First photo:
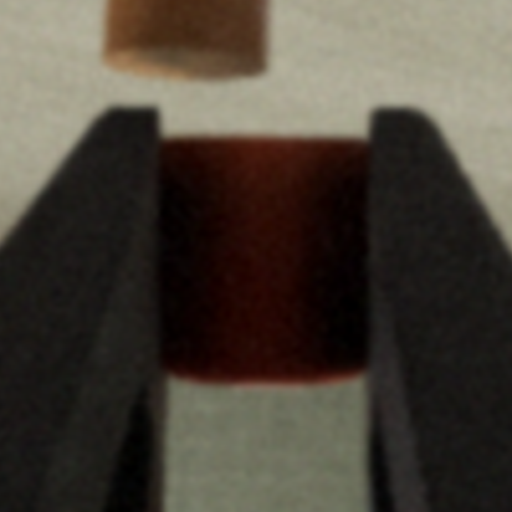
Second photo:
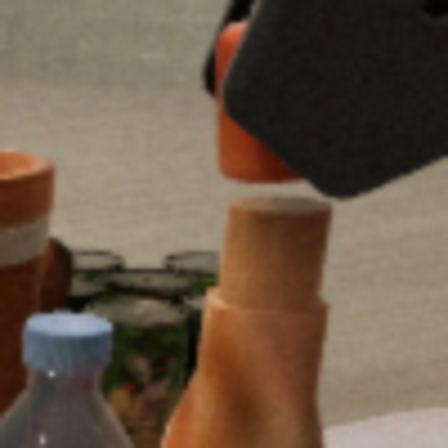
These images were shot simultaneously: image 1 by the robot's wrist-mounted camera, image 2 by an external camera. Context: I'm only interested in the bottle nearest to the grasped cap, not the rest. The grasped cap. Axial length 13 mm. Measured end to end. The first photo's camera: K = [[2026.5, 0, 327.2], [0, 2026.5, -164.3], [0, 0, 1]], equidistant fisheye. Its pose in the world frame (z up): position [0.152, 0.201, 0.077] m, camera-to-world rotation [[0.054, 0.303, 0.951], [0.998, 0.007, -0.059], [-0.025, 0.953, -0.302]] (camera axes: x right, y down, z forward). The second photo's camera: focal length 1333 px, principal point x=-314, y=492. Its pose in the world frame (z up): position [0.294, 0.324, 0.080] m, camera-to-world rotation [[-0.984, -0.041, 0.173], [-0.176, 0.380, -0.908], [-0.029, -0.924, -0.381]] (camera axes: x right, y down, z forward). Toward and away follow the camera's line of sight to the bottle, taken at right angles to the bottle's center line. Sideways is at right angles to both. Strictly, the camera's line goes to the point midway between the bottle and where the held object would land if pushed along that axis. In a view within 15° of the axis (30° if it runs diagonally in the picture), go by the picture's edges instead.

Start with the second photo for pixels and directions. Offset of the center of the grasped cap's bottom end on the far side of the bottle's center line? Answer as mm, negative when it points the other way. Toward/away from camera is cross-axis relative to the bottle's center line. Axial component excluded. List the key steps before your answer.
The second photo: leading end at x=291, y=170, bottle at x=280, y=203
The first photo: leading end at x=265, y=136, bottle at x=186, y=65
Let g be the gap along the axis, d the offset away from the second photo's camera, and s the offset to the right in the second photo
s ≈ 0.5 mm
In the second photo it looks 3.0 mm out along the axis: 0.98 g + 0.17 d = 3.0
In the first photo it looks 4.5 mm across the axis (right is positive): -0.99 d + 0.11 s = 4.5
Solving: g = 3.8 mm, d = -4.5 mm
Answer: -4.5

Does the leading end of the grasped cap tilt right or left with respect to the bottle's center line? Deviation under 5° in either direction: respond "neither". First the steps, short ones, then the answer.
Leading end at x=291, y=170
10 mm back along its center line: x=290, y=57
If it were straight, that would be at x=307, y=56
The difference has a component of 17.0 px left
At about 12.26 px/mm, that's 17.0 / 12.26 = 1.4 mm
Its back end leans asin(1.4 / 10) = 8° that way, so its leading end points right
Answer: Right
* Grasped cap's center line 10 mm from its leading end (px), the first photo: x=264, y=317
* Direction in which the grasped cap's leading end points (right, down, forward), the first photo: [0.00, -0.99, 0.16]
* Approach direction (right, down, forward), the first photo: [0.02, -0.95, 0.30]
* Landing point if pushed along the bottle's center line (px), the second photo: x=285, y=212
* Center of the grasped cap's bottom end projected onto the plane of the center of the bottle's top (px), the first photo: x=267, y=68

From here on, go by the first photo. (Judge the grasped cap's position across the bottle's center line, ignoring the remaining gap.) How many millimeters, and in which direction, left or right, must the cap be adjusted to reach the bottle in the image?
4.5 mm, left

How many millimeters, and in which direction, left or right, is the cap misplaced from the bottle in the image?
4.5 mm, right
